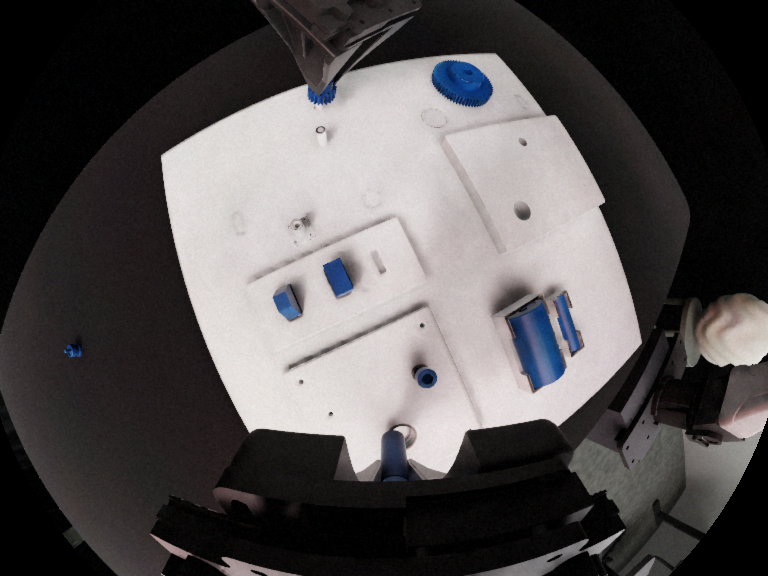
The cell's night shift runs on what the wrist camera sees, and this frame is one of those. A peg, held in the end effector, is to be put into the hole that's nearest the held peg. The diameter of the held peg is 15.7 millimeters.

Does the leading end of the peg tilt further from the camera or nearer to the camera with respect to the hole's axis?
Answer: nearer
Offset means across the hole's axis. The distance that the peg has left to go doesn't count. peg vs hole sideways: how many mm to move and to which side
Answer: 6 mm, right
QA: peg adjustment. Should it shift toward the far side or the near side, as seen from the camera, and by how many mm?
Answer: Far side, 6 mm
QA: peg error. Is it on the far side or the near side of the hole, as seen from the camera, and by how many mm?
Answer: Near side, 6 mm
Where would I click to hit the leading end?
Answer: (392, 439)
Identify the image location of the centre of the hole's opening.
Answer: (401, 437)
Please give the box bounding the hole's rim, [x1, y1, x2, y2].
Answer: [389, 426, 414, 448]
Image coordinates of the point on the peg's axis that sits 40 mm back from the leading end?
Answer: (394, 475)
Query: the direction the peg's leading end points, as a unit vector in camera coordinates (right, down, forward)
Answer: [0.01, -0.01, 1.00]
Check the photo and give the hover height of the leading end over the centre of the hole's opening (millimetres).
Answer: 10 mm
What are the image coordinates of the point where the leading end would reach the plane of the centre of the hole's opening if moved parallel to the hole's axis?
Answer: (390, 433)
